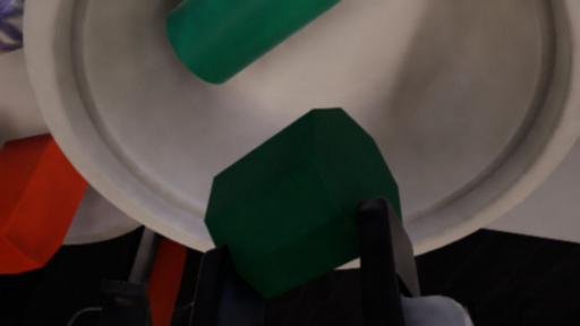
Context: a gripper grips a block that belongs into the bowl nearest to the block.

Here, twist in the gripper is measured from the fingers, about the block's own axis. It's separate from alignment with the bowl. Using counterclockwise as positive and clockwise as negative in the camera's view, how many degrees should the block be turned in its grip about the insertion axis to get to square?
-14.2°

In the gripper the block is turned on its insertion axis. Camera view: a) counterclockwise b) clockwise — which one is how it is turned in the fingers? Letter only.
a

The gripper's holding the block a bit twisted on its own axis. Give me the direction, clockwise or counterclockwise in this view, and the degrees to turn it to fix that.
Clockwise, 14.2°

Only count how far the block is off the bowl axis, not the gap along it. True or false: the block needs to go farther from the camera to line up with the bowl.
False

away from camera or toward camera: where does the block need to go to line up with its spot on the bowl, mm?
toward camera, 12.1 mm

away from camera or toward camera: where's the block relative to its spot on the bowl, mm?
away from camera, 12.1 mm
